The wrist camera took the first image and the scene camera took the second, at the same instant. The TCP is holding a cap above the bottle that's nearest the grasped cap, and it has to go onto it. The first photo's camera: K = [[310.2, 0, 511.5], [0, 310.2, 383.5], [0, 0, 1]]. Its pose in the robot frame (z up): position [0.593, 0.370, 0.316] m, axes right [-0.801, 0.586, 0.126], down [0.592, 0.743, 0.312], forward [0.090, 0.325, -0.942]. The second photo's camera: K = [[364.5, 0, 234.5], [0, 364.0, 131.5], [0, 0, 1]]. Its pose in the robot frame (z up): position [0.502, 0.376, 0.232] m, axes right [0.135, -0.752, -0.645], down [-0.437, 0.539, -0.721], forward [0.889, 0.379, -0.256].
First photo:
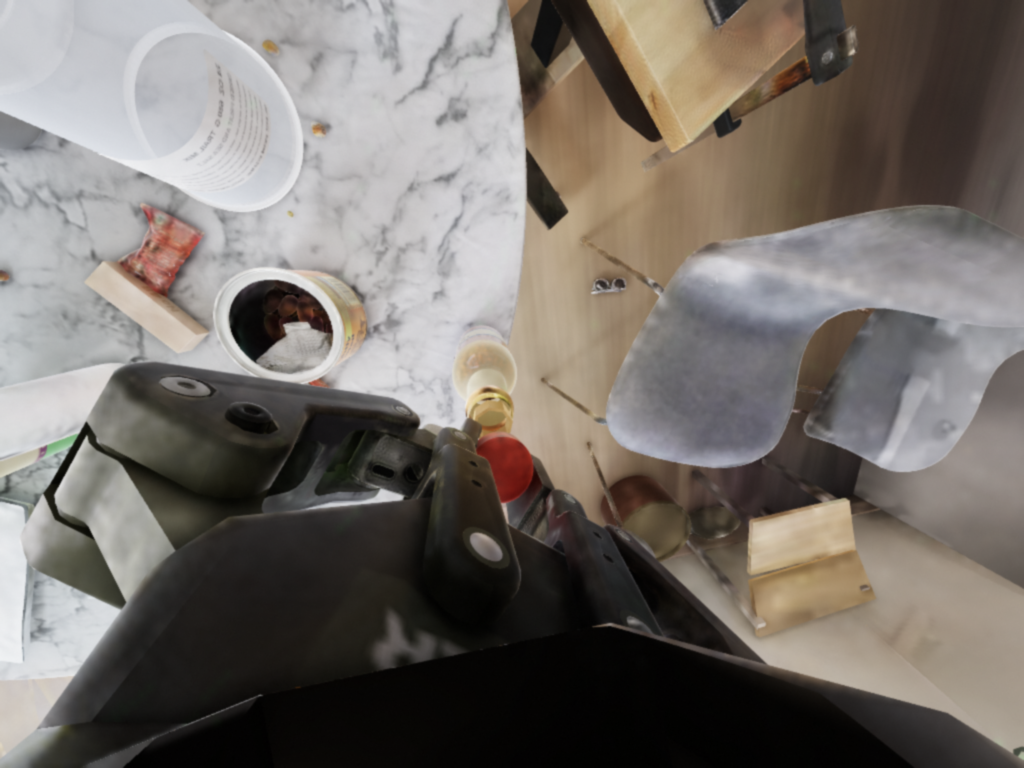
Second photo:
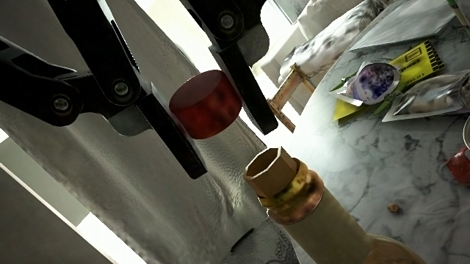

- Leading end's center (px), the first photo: [498, 461]
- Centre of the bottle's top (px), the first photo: [492, 426]
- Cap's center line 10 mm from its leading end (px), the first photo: [501, 468]
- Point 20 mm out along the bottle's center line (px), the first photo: [496, 446]
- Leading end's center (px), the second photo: [214, 117]
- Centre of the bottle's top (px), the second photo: [262, 161]
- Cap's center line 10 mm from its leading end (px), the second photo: [200, 97]
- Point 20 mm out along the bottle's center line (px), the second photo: [228, 124]
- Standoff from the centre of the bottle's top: 25.4 mm
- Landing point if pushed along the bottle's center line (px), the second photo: [256, 163]
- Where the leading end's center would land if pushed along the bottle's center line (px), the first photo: [493, 432]
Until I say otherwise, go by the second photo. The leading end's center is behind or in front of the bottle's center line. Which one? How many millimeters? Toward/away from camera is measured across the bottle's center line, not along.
Behind, 3.1 mm
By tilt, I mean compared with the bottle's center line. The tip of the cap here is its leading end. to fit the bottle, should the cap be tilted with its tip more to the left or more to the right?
right
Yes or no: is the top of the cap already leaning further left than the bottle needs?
no
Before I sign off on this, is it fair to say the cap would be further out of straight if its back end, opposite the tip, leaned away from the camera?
No
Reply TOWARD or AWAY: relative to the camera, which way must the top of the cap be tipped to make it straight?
AWAY
